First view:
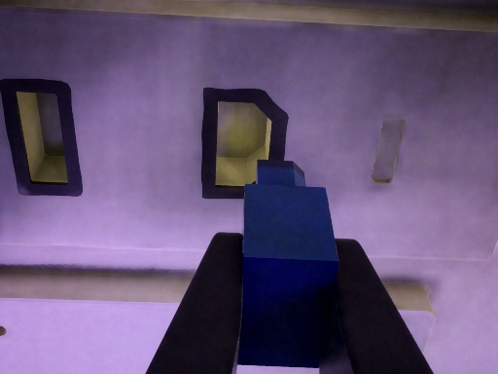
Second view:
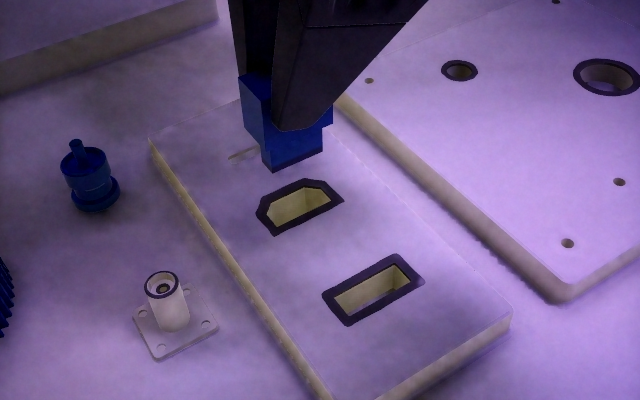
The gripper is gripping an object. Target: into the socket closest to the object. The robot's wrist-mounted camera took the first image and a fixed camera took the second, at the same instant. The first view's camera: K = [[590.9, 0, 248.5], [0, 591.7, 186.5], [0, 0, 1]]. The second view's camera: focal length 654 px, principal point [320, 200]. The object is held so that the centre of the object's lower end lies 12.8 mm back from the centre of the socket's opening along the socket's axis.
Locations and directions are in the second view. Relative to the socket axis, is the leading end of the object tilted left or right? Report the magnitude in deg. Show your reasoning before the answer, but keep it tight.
Leading end at [290, 154]
10 mm back along its center line: [288, 126]
If it were straight, that would be at [287, 126]
The difference has a component of 1.1 px right
At about 3.73 px/mm, that's 1.1 / 3.73 = 0.3 mm
Its tail end leans asin(0.3 / 10) = 2° that way, so its leading end points left
Answer: Left, 2°
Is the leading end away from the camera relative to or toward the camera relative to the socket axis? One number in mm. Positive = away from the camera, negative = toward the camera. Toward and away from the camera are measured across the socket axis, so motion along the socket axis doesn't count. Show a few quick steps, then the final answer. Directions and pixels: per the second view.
The second view: leading end at [290, 154], socket at [296, 202]
The first view: leading end at [277, 200], socket at [243, 147]
Let g be the gap along the axis, d the offset away from the second view's camera, and s the offset to the right in the second view
s ≈ -0.1 mm
In the second view it looks 13.7 mm out along the axis: 0.7 g + 0.71 d = 13.7
In the first view it looks 5.7 mm across the axis (right is positive): 0.86 d - 0.51 s = 5.7
Solving: g = 12.9 mm, d = 6.6 mm
Answer: 6.6
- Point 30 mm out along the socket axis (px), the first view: [245, 250]
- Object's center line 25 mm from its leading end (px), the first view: [283, 307]
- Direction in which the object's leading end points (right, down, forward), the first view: [0.01, -0.57, 0.82]
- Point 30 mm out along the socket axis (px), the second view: [287, 120]
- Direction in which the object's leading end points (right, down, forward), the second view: [0.02, 0.70, 0.72]
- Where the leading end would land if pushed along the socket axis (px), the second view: [294, 187]
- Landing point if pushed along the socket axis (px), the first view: [273, 162]
